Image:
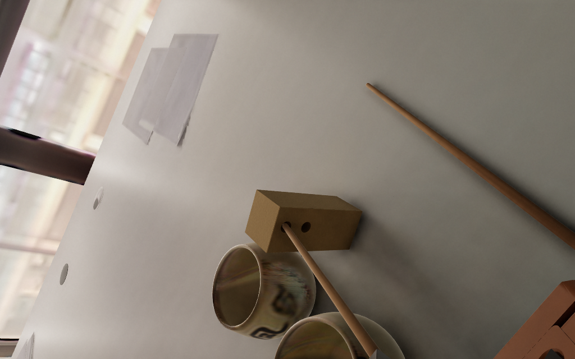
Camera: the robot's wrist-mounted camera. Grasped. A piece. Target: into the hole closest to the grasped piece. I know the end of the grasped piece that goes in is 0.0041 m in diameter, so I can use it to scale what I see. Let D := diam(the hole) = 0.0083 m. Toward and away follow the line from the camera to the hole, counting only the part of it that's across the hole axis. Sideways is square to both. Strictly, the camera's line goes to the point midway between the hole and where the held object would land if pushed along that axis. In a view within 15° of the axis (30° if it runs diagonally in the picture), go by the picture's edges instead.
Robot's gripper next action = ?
Swing the piece's rear end 11° up in the image and 4° farther from the camera, pivoting on its leading end. Shift the piece 3 mm farther from the camera. Then push it straight in.
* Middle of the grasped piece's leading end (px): (284,224)
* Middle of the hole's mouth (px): (286,227)
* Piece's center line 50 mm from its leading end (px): (318,272)
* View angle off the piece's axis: 41°
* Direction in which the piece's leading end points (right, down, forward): [-0.39, -0.44, 0.81]
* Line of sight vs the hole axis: 44°
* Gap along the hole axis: 0 mm
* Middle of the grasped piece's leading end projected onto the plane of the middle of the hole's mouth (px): (283,224)
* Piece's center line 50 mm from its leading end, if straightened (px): (332,262)
